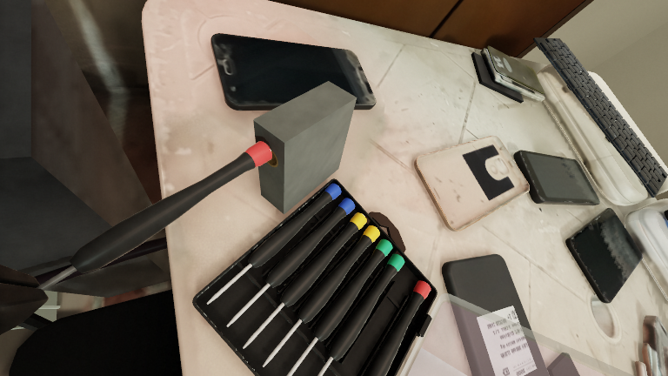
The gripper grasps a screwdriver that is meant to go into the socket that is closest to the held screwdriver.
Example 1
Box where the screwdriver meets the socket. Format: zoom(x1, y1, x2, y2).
zoom(200, 90, 300, 190)
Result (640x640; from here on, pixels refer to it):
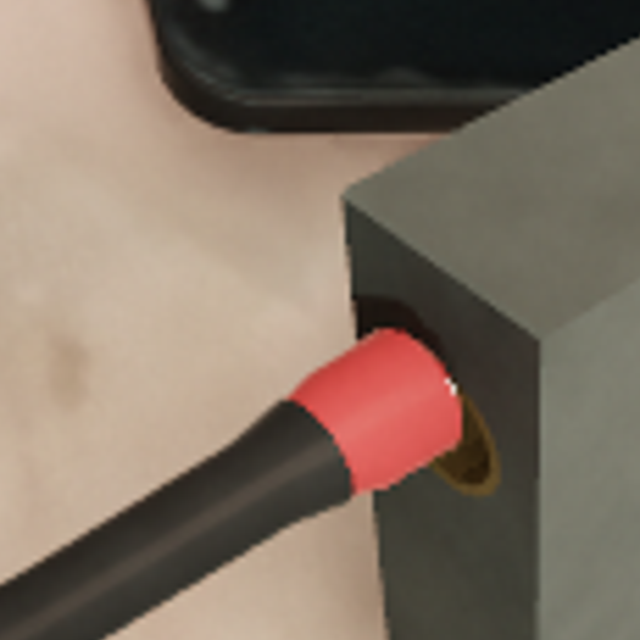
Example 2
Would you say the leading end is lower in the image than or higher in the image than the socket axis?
Higher
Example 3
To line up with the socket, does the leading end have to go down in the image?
Yes
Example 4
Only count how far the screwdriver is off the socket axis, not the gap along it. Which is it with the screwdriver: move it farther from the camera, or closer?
Move it farther from the camera, 8.5 mm.
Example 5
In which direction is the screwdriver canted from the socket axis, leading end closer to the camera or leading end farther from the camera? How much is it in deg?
0 deg
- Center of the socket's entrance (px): (443, 427)
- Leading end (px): (425, 383)
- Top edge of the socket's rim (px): (404, 368)
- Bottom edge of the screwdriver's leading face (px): (463, 440)
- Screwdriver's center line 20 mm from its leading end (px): (214, 513)
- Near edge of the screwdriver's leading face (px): (451, 365)
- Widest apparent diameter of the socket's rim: 140 px
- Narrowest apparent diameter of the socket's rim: 62 px
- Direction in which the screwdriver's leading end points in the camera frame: [0.62, -0.55, 0.56]
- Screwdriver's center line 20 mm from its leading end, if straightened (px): (213, 512)
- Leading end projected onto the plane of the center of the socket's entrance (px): (458, 362)
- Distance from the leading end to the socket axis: 9.3 mm
